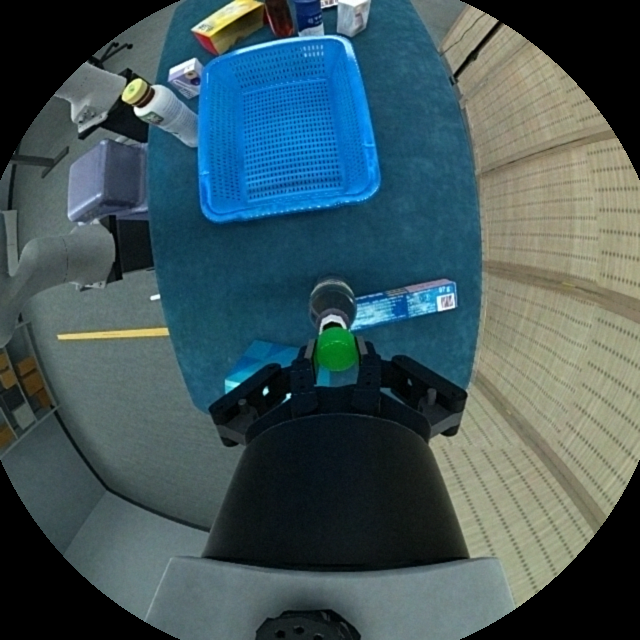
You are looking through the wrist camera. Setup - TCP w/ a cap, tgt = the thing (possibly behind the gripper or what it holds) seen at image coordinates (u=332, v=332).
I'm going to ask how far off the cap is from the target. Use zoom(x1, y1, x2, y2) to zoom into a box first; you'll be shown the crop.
zoom(280, 280, 380, 380)
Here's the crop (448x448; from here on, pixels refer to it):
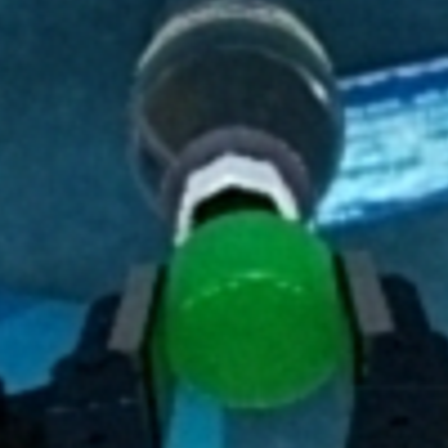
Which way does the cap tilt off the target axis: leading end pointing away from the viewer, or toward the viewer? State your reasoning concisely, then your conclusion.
Leading end at (251, 280)
10 mm back along its center line: (253, 314)
If it were straight, that would be at (252, 302)
The difference has a component of 13.2 px away from the viewer
At about 5.16 px/mm, that's 13.2 / 5.16 = 2.6 mm
Its back end leans asin(2.6 / 10) = 15° that way, so its leading end points toward the viewer
Final answer: toward
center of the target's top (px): (237, 234)
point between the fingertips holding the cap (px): (254, 322)
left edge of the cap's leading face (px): (168, 282)
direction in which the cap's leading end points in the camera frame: [0.02, -0.53, 0.84]
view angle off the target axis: 20°
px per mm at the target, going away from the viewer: 4.6
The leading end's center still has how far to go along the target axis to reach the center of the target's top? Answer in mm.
Unclear from this far: roughly 12 to 35 mm. A closer look would settle it.
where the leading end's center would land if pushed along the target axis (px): (249, 234)
